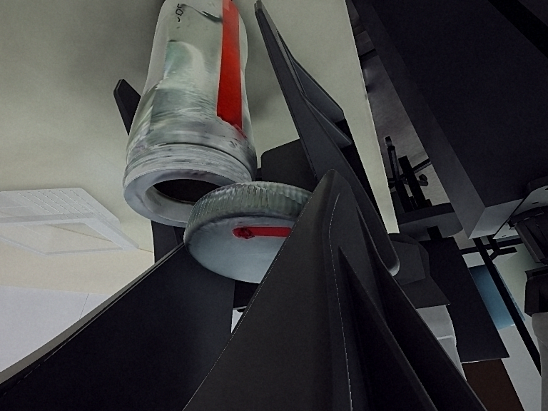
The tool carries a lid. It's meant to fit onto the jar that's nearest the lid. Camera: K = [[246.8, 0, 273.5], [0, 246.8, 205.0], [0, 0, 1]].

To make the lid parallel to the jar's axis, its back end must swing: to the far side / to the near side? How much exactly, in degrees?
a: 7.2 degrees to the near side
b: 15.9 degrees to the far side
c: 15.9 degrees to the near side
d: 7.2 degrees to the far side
d
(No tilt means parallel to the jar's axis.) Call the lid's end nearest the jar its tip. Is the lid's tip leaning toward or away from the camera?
It's leaning away from the camera.
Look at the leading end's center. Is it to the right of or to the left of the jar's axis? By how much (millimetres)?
right, 26.6 mm
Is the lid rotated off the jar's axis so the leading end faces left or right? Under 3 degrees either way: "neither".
right
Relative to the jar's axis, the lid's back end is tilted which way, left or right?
left
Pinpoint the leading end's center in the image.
[266, 230]
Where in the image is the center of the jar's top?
[191, 204]
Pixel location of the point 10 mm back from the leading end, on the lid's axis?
[264, 256]
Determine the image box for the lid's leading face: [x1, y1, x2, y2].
[191, 179, 342, 261]
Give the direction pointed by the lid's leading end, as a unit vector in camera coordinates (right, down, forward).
[0.06, -0.80, 0.60]
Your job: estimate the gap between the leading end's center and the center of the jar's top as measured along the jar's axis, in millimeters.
12.8 mm
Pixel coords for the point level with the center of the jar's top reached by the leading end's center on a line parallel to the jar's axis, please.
[264, 199]
